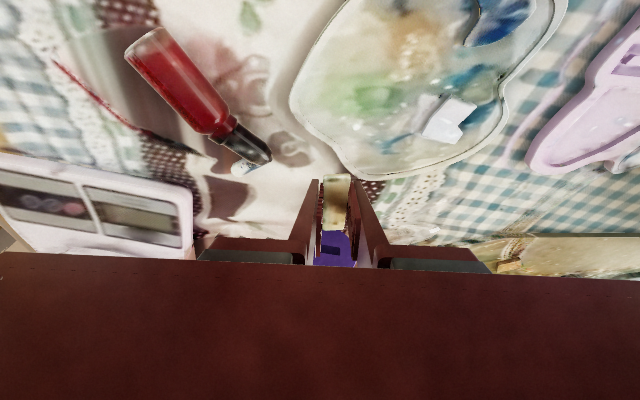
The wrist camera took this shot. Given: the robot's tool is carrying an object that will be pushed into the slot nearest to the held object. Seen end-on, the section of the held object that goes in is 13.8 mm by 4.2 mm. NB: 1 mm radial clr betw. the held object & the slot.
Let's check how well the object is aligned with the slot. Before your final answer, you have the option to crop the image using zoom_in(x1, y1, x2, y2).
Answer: zoom_in(270, 150, 420, 300)
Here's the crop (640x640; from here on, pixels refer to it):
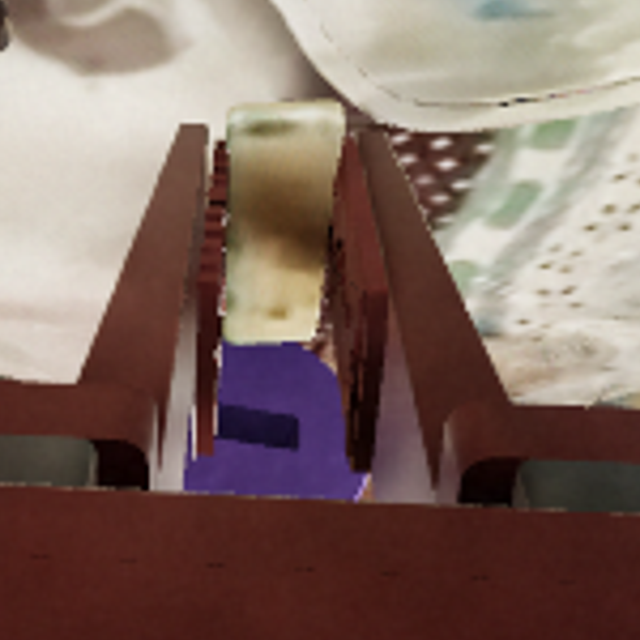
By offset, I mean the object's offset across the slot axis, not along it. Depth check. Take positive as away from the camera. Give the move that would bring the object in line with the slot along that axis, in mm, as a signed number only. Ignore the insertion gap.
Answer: -8.5
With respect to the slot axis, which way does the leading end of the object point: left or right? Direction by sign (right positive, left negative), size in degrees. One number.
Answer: +12.7
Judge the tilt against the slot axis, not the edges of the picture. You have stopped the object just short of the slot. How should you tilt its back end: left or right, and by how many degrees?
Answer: Right, 12.7°
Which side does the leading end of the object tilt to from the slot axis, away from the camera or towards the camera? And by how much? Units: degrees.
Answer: towards, 6.1°
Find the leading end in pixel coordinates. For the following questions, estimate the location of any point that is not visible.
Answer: x=267, y=336
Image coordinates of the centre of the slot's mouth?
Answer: x=245, y=424
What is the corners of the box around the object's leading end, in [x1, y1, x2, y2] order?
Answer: [222, 327, 311, 346]
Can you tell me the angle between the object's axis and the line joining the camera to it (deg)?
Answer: 49.0°
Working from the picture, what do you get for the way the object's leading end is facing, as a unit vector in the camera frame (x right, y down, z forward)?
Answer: [-0.02, 0.82, 0.57]
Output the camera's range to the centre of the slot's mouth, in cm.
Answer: 16.2 cm
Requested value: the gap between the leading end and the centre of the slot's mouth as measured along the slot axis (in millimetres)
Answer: 9.9 mm
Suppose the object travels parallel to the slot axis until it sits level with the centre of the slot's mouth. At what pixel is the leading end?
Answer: x=251, y=377
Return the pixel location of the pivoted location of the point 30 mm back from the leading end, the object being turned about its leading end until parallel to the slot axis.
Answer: x=322, y=187
